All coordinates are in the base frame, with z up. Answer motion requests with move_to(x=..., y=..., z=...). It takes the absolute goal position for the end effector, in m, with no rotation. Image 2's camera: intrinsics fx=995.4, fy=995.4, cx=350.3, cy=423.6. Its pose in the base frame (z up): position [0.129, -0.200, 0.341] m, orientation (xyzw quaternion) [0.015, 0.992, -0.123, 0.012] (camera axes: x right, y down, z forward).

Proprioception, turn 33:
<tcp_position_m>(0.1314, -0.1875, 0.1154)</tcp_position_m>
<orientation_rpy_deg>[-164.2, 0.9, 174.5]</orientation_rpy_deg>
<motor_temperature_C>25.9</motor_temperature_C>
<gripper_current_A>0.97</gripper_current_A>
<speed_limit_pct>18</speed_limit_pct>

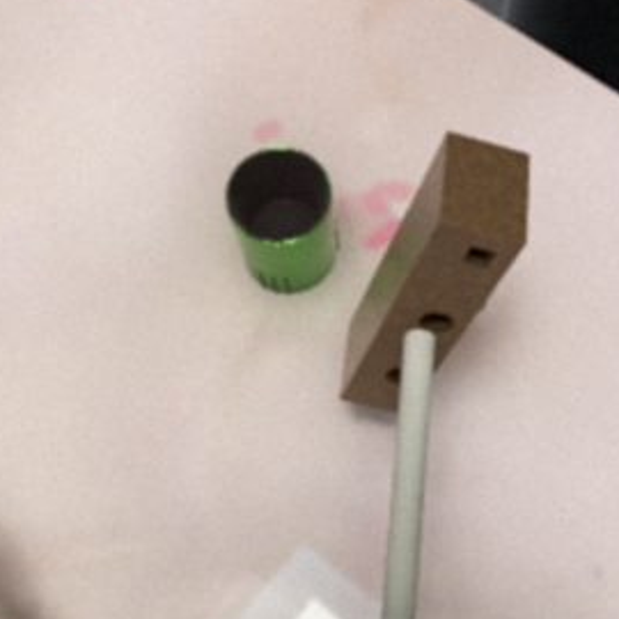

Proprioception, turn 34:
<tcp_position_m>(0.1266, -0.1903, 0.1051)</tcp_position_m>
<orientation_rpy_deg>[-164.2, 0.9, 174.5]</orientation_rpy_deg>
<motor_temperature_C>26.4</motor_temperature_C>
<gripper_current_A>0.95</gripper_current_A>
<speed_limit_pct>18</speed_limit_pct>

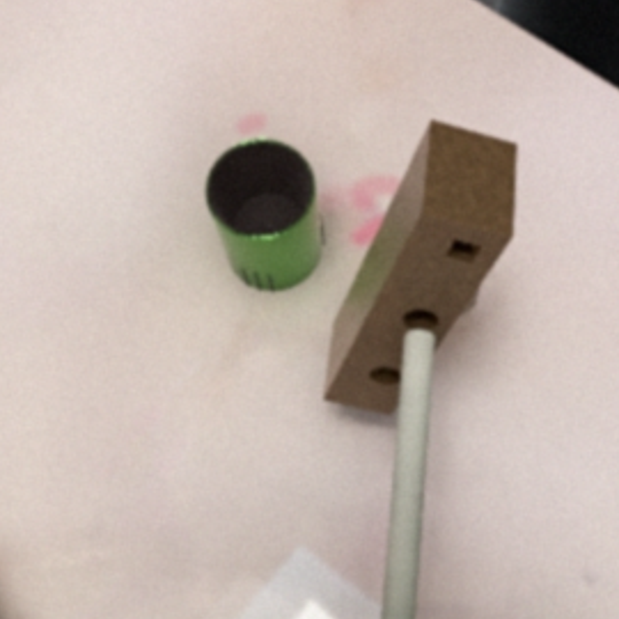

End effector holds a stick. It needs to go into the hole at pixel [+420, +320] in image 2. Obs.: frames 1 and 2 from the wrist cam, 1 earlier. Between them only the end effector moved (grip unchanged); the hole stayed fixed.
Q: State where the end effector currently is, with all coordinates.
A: (0.1266, -0.1903, 0.1051)
